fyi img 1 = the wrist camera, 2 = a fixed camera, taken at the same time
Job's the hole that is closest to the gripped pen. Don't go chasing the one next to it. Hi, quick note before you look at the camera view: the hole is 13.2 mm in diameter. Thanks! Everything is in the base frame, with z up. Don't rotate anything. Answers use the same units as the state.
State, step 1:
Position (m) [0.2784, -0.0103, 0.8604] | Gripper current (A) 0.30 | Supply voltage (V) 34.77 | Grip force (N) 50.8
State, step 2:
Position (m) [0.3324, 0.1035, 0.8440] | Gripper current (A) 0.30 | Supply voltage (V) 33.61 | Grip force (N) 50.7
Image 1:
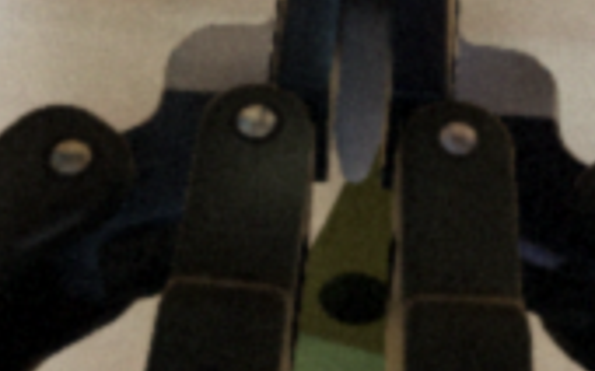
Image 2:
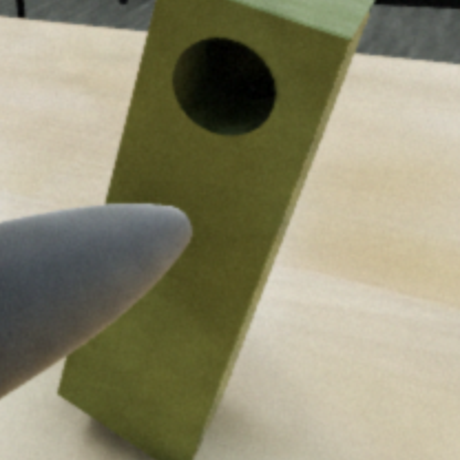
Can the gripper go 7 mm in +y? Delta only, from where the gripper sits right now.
[0.0000, 0.0070, 0.0000]
